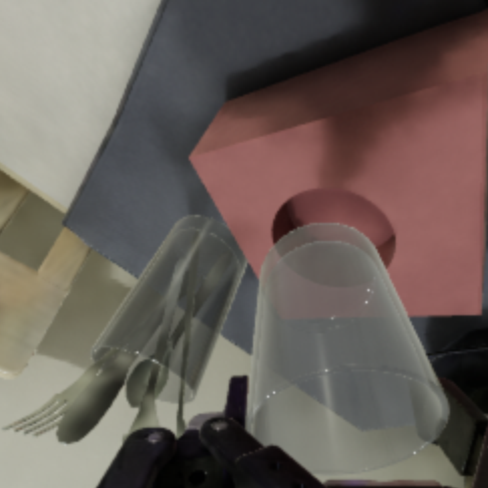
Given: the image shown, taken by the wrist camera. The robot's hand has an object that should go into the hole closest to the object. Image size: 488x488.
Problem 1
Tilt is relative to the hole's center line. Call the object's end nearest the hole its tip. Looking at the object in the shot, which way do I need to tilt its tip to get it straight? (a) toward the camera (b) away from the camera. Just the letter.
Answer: a

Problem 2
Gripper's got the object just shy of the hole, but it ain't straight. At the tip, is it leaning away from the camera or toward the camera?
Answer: Away

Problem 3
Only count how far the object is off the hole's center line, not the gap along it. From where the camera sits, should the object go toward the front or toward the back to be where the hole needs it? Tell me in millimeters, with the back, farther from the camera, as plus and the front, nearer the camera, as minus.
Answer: -5.8 mm

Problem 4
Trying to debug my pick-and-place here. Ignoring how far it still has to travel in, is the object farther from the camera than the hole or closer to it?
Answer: Farther

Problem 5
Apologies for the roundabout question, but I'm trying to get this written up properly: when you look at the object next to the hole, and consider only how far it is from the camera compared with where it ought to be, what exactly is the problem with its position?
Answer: It's too far from the camera

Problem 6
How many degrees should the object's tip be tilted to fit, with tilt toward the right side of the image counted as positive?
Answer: 16°

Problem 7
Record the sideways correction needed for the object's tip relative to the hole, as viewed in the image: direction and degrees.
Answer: Right, 16°
